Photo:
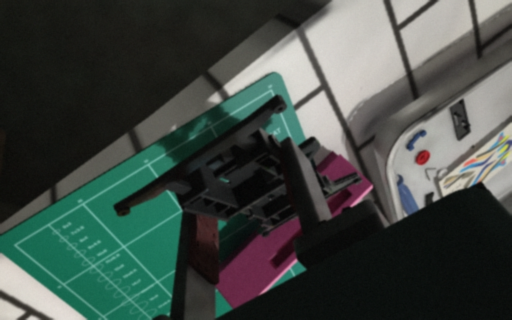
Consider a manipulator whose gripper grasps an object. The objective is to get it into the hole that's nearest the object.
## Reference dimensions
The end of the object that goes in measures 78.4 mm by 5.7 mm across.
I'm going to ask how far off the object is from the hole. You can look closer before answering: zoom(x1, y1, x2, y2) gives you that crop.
zoom(130, 10, 440, 320)
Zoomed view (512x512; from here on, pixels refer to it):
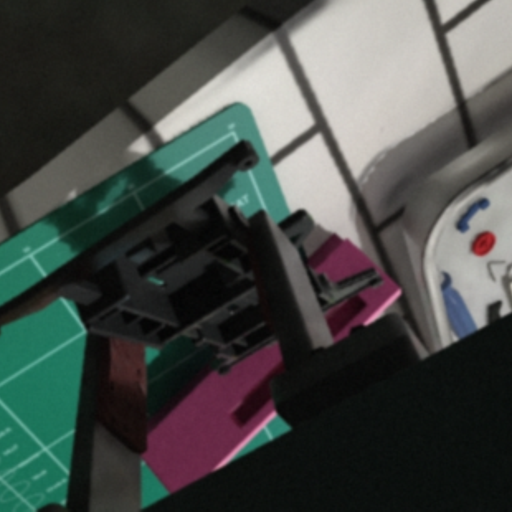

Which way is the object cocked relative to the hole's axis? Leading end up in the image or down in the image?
down

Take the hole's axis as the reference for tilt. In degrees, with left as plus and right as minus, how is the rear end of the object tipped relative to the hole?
+10°

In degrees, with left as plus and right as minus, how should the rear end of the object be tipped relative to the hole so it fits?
-10°

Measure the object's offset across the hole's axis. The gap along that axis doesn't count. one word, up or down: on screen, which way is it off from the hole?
up

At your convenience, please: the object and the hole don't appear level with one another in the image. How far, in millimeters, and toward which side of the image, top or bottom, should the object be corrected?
Toward the bottom, 13.1 mm

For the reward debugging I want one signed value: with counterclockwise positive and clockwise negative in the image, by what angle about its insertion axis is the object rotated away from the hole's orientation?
-15°

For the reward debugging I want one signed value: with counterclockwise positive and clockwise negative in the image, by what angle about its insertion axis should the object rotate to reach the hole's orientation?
15°

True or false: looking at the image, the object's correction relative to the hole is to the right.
False

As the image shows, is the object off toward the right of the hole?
Yes
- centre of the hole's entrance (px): (296, 359)
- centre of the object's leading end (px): (298, 325)
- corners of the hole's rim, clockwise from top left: (226, 413), (353, 289), (368, 304), (240, 429)
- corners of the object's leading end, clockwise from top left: (217, 364), (377, 271), (384, 283), (223, 376)
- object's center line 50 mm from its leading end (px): (252, 303)
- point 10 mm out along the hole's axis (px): (293, 359)
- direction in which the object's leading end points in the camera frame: [0.43, 0.25, 0.87]
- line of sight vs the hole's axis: 9°

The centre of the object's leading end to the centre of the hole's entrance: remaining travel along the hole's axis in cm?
Can't tell exactly when looking along the axis: about 1.70 to 5.10 cm. A look from the side would settle it.
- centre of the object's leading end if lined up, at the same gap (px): (283, 358)
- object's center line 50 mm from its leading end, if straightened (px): (276, 315)
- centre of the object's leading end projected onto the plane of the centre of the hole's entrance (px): (309, 330)
